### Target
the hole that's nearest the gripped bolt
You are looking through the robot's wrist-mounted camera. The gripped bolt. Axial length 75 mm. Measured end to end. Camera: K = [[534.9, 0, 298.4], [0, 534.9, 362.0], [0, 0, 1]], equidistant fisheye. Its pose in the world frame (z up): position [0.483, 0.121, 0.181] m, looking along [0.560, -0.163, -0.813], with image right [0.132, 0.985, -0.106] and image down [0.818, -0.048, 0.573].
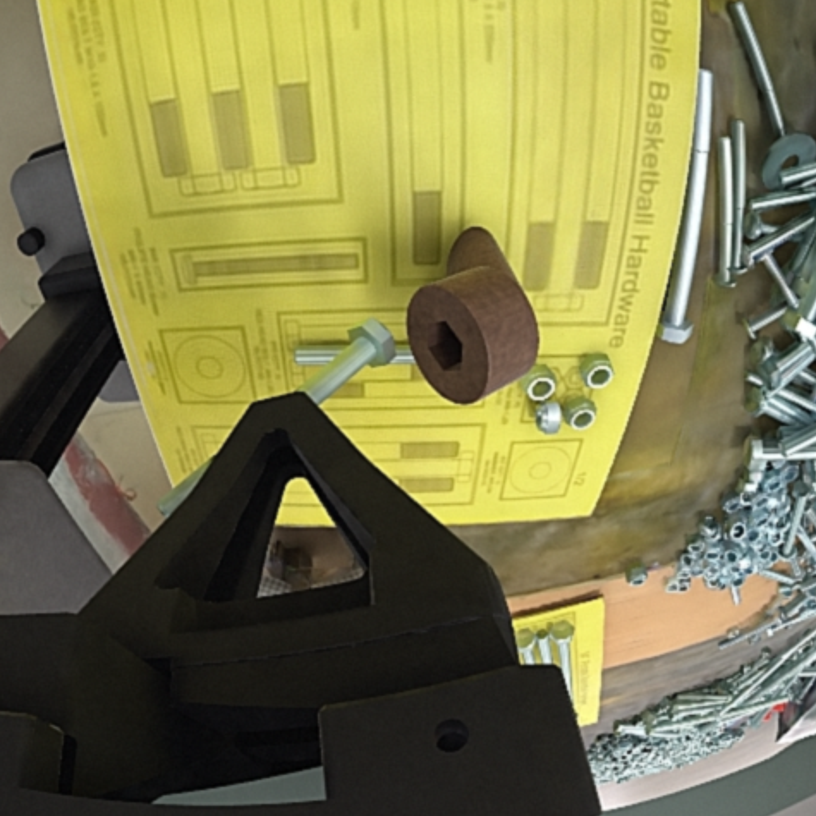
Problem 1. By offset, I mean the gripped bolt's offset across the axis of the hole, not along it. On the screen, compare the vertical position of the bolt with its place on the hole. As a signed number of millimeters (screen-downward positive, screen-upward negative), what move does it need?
+9.4 mm
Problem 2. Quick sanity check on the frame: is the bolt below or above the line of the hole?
Above
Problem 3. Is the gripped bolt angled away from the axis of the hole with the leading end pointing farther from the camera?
yes
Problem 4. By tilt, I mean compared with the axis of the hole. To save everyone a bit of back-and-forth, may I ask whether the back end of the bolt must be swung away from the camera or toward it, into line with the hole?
Away
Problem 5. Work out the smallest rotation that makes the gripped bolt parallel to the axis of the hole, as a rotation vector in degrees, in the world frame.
[13, -6, -8]
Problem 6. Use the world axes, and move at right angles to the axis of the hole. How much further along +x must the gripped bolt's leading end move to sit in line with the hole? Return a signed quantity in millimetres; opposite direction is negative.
1.6
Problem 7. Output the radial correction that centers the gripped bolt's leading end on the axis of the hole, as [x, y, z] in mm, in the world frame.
[1.6, 7.4, 10.8]
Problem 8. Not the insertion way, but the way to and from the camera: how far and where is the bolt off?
9.2 mm too far from the camera
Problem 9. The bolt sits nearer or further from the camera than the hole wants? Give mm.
Further, 9.2 mm.
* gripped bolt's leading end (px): (378, 337)
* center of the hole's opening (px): (444, 346)
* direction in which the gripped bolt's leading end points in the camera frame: [0.71, -0.57, 0.40]
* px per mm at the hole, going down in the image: 3.6
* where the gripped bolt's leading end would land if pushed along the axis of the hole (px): (415, 322)
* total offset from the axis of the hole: 13.2 mm
